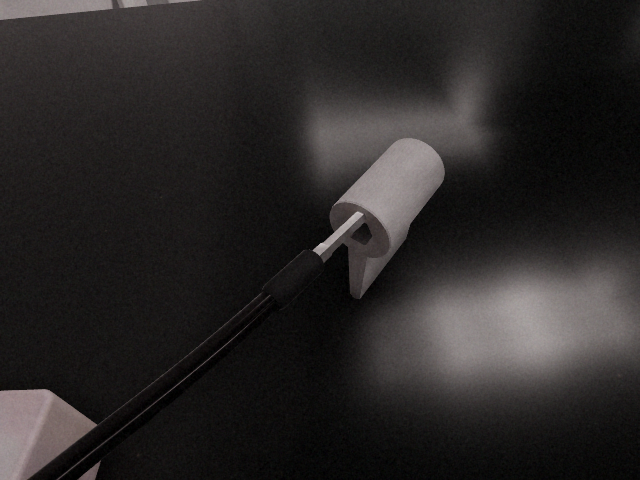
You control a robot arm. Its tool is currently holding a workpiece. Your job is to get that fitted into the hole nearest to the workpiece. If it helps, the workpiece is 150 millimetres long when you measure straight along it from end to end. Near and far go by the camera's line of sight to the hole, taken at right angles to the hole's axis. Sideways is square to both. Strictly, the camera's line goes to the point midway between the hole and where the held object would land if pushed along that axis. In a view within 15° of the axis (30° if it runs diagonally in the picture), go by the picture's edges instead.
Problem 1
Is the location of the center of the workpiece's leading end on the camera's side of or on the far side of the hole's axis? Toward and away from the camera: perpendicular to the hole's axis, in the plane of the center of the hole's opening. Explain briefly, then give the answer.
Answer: Leading end at [362, 215], hole at [358, 231]
Gap along the axis ≈ 0.5 mm
Pushed straight in, it lands at [363, 214]
Its miss has a component of 15.9 px towards the camera
Scale that way ≈ 2.13 px/mm
Offset = 15.9 / 2.13 = 7.5 mm
Answer: Camera's side

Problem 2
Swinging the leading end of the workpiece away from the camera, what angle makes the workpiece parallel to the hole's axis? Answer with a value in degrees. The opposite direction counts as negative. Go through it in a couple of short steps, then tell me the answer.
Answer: If it were straight, the workpiece would be seen about 53° from end-on
It's seen about 52° from end-on
Its back end leans 53 - 52 = 1° towards the camera, so its leading end points away from the camera
Answer: -1
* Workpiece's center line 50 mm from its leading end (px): [220, 342]
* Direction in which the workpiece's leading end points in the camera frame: [0.64, -0.56, 0.52]
